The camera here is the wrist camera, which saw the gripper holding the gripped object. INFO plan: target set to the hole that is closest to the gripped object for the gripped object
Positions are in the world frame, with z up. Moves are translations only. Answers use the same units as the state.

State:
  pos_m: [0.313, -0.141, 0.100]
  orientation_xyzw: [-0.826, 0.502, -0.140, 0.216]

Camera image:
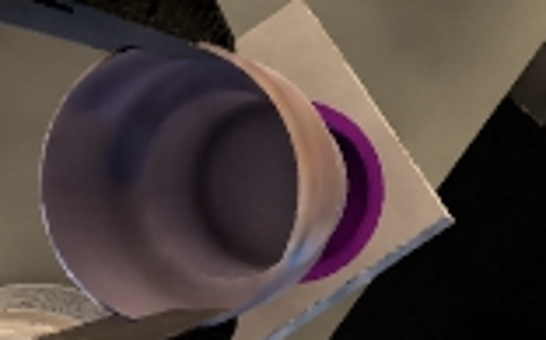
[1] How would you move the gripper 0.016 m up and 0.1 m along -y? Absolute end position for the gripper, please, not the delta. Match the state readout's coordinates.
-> [0.313, -0.241, 0.116]
